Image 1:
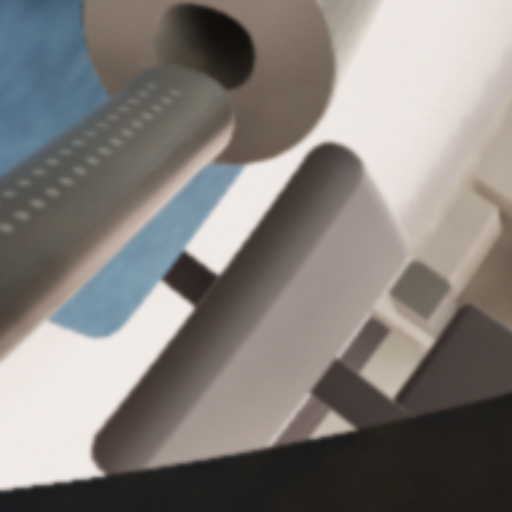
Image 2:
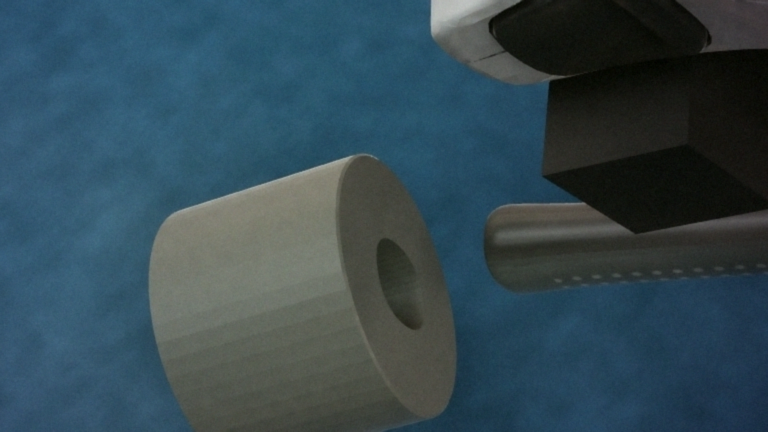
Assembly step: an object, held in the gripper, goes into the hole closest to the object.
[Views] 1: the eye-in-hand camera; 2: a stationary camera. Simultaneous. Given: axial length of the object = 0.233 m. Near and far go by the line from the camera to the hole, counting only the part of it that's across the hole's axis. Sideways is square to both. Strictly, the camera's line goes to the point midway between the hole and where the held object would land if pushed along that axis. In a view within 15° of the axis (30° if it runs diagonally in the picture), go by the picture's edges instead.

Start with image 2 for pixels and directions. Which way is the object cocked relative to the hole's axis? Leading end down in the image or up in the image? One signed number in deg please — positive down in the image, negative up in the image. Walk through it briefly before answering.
Leading end at (500, 250)
50 mm back along its center line: (714, 235)
If it were straight, that would be at (711, 189)
The difference has a component of 44.7 px down in the image
At about 4.63 px/mm, that's 44.7 / 4.63 = 9.7 mm
Its tail end leans asin(9.7 / 50) = 11° that way, so its leading end points up in the image
=> -11
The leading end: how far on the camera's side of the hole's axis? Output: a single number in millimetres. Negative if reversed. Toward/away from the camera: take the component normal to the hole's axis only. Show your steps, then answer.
Image 2: leading end at (500, 250), hole at (400, 284)
Image 1: leading end at (184, 107), hole at (203, 47)
Let g be the gap along the axis, d the offset away from image 2's camera, and s the offset downward in image 2
s ≈ -1.0 mm
In image 2 it looks 23.9 mm out along the axis: 0.94 g + 0.35 d = 23.9
In image 1 it looks 5.1 mm across the axis (right is positive): -0.59 d - 0.81 s = 5.1
Solving: g = 28.1 mm, d = -7.3 mm
=> 7.3
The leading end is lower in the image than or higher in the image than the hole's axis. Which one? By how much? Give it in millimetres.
higher, 1.0 mm
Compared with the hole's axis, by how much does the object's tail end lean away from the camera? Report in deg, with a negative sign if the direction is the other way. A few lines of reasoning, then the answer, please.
If it were straight, the object would be seen about 73° from end-on
It's seen about 67° from end-on
Its tail end leans 73 - 67 = 6° toward the camera, so its leading end points away from the camera
=> -6
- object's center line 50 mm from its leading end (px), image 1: (78, 197)
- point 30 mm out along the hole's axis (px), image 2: (518, 250)
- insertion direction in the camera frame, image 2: [-0.90, 0.27, 0.35]
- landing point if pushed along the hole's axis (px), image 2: (388, 283)
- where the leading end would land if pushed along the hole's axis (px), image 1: (232, 47)
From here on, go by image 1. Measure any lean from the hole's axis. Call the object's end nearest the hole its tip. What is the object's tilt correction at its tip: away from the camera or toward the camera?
The tip needs 12° toward the camera.
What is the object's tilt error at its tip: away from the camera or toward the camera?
The tip is off by 12° away from the camera.
